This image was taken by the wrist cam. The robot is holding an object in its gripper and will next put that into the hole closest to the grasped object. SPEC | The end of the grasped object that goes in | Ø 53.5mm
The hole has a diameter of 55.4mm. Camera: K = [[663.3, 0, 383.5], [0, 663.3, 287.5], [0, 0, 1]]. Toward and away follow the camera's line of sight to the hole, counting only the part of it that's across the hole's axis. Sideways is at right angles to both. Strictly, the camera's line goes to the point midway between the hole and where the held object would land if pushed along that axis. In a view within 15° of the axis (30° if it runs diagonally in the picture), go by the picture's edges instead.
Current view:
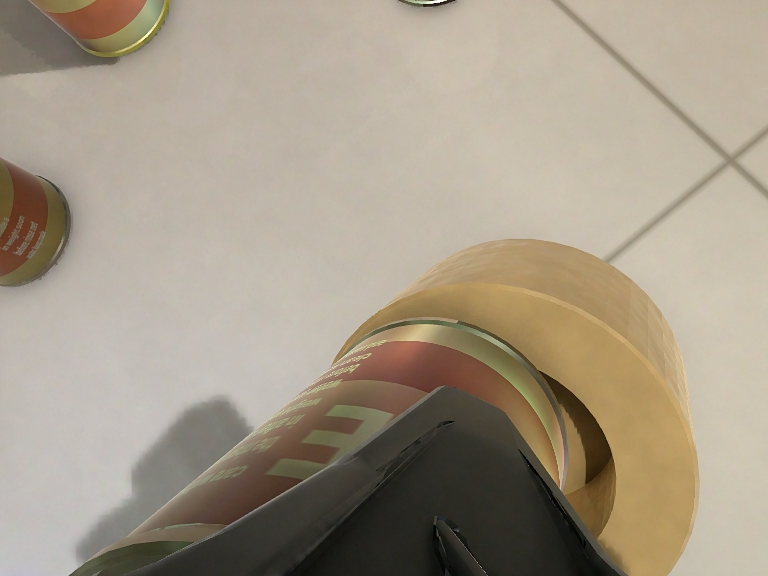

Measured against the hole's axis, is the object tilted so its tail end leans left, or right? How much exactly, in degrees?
1° right
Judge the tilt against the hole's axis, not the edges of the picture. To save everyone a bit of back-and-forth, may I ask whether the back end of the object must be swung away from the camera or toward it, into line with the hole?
Away
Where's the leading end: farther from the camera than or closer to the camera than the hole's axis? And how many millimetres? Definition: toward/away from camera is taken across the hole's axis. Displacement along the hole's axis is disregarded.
8.6 mm closer
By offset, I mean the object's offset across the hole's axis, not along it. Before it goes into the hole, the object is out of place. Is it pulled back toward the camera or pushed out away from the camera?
Pulled back
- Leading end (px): (437, 438)
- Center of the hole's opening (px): (488, 468)
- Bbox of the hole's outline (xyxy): [376, 354, 616, 573]
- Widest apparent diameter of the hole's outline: 251 px
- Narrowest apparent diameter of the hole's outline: 206 px
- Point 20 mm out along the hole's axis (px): (466, 519)
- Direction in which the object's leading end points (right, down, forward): [0.32, -0.22, 0.92]
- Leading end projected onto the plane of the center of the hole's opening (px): (453, 412)
